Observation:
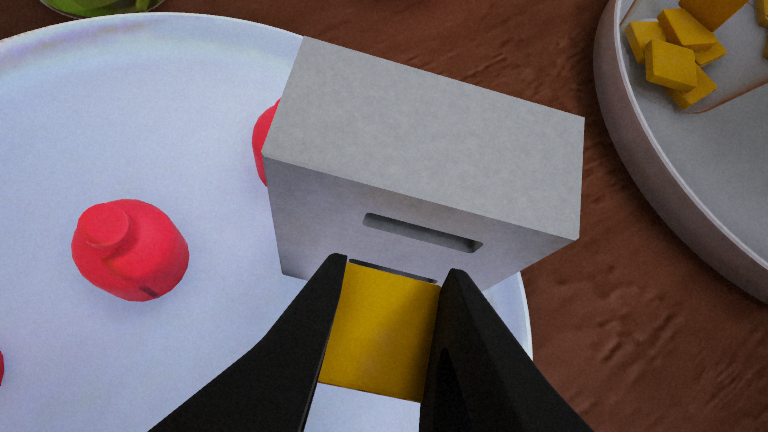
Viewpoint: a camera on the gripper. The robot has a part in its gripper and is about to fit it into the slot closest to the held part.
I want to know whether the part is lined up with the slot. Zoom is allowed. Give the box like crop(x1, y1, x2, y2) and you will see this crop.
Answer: crop(260, 112, 580, 432)
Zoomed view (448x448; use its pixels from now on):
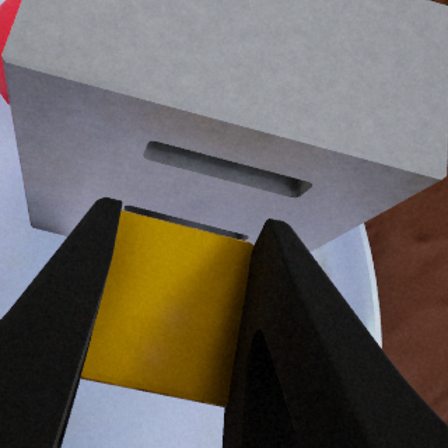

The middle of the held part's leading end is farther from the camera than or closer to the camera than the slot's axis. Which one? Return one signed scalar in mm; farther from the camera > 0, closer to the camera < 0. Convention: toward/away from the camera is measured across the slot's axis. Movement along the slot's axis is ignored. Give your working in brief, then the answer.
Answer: Leading end at [183, 228], slot at [226, 170]
Gap along the axis ≈ 10.2 mm
Pushed straight in, it lands at [197, 164]
Its miss has a component of 0.3 px closer to the camera
Scale that way ≈ 2.41 px/mm
Offset = 0.3 / 2.41 = 0.1 mm
Answer: -0.1

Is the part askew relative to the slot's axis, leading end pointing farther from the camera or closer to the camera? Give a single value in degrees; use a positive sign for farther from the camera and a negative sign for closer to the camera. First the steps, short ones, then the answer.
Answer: If it were straight, the part would be seen about 74° from end-on
It's seen about 78° from end-on
Its tail end leans 78 - 74 = 4° farther from the camera, so its leading end points closer to the camera
Answer: -4

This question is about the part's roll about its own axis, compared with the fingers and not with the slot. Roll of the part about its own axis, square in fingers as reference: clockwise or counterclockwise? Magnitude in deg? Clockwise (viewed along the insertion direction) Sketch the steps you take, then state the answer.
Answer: Across its leading end, its midline runs from [108, 209] to [255, 246]
Square in the fingers, that would run from [107, 210] to [258, 244]
So it's rolled about 6° clockwise
Answer: clockwise, 6°

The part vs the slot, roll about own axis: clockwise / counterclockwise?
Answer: clockwise

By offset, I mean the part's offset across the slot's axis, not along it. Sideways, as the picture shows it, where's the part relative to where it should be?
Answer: Too far left

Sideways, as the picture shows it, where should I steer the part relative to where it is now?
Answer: Further right

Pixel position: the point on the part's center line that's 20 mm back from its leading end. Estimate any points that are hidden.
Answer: [155, 370]

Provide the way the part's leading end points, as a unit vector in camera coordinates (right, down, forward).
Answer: [0.19, -0.93, 0.32]

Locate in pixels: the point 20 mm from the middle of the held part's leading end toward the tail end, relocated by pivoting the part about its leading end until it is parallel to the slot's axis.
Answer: [153, 370]
